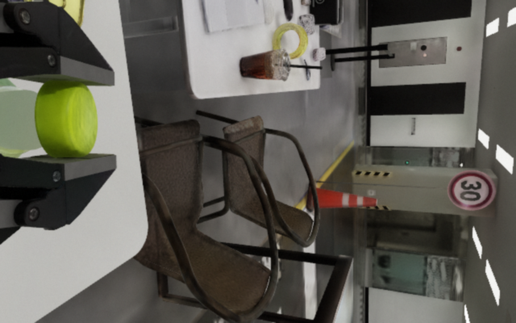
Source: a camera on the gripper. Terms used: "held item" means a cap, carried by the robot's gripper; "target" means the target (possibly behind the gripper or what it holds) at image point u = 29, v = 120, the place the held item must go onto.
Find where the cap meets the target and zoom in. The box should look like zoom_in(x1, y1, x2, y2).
zoom_in(0, 40, 130, 170)
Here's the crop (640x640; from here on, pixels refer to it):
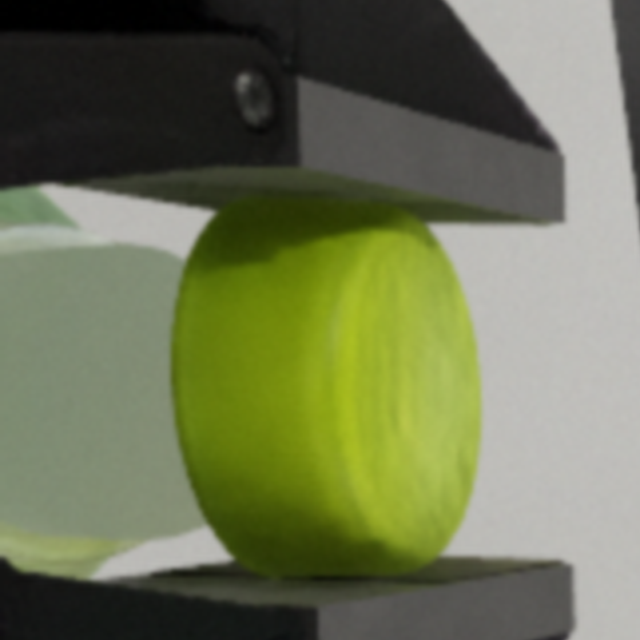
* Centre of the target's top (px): (144, 393)
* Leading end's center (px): (273, 389)
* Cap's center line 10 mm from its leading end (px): (400, 390)
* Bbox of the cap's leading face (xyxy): [169, 196, 356, 579]
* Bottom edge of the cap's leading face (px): (285, 578)
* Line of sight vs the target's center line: 35 degrees
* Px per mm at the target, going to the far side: 11.0
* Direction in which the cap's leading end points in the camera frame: [-1.00, 0.01, -0.08]
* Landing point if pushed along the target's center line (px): (91, 393)
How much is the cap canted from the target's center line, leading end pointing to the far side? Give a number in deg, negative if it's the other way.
-27
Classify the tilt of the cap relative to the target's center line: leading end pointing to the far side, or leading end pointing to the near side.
Near side
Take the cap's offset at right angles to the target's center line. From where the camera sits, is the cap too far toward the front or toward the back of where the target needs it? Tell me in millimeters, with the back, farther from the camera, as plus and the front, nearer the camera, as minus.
-4.6 mm
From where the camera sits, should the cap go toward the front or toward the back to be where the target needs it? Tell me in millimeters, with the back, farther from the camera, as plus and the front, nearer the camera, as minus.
+4.6 mm
